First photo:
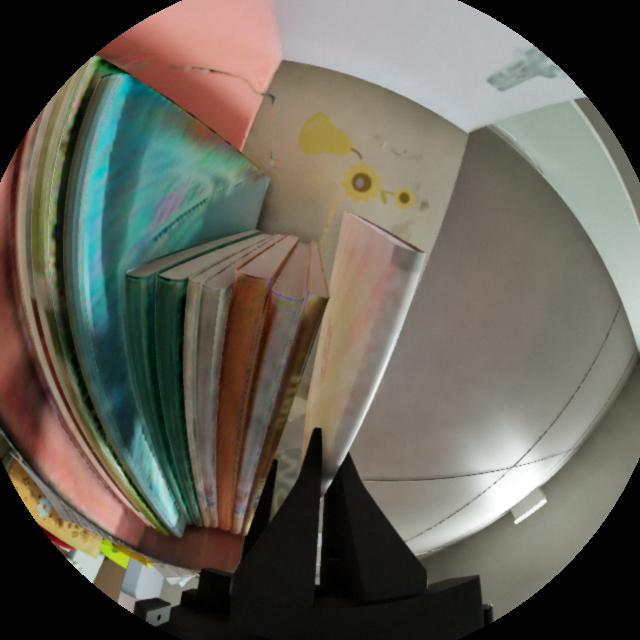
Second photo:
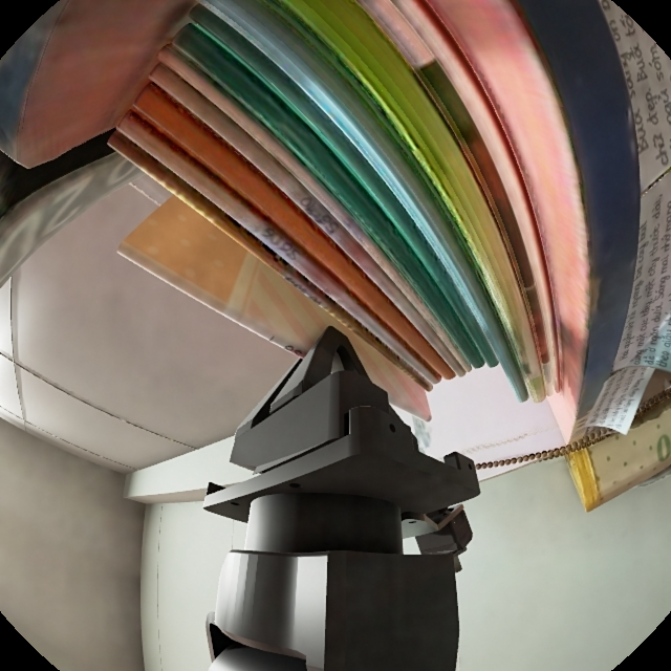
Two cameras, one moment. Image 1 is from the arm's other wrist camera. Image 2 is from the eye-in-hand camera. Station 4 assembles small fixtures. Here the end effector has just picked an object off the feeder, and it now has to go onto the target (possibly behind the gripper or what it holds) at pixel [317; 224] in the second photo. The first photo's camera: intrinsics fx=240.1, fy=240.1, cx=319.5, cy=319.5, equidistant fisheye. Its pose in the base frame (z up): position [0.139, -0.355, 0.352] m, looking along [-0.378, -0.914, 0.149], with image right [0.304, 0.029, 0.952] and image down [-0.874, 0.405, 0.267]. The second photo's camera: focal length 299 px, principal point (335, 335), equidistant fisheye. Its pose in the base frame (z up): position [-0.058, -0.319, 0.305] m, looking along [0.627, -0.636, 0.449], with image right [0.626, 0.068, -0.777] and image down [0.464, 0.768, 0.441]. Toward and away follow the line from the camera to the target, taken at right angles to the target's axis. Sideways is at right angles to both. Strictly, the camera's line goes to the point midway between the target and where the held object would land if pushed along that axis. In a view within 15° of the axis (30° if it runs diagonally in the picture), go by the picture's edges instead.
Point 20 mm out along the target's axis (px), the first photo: (303, 404)
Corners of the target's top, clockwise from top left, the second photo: (104, 145), (222, 93), (385, 257), (425, 393)
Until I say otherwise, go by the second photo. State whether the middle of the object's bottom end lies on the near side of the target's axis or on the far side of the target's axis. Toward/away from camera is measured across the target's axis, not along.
Far side
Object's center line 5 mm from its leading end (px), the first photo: (325, 383)
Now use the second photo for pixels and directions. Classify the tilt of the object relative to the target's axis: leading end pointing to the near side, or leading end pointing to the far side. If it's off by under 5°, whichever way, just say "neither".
neither
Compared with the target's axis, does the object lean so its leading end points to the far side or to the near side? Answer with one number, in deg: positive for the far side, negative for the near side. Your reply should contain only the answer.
-1.3
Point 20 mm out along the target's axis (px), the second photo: (294, 241)
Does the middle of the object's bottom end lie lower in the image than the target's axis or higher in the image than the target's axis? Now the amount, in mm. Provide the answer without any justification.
Lower, 26.0 mm
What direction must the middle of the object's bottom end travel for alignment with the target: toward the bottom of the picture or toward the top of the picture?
Up
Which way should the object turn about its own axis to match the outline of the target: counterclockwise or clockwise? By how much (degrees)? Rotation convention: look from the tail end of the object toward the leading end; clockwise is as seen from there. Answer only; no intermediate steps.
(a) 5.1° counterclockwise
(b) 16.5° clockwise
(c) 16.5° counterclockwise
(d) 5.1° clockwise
d
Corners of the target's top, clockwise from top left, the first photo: (318, 240), (334, 298), (246, 536), (266, 416)
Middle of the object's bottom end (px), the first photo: (318, 382)
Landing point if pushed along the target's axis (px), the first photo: (284, 374)
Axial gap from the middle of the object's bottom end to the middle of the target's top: 23.6 mm
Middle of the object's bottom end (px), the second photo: (318, 272)
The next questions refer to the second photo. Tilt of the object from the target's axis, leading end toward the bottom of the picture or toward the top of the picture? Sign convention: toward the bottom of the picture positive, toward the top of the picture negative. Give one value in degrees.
-8.6
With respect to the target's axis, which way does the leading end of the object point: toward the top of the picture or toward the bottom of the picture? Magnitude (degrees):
Up, 8.6°
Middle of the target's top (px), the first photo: (277, 398)
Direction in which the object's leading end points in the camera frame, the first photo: [-0.99, -0.16, -0.05]
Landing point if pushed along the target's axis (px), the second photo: (345, 253)
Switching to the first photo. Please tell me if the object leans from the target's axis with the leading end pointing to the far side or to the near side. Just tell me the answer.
Far side
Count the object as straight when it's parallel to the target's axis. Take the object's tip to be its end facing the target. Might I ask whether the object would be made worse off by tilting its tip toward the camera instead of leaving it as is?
No
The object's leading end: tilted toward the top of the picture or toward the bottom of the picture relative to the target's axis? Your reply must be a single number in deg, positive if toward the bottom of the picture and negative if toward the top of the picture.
4.4
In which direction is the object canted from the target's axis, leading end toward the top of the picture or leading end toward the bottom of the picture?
Down
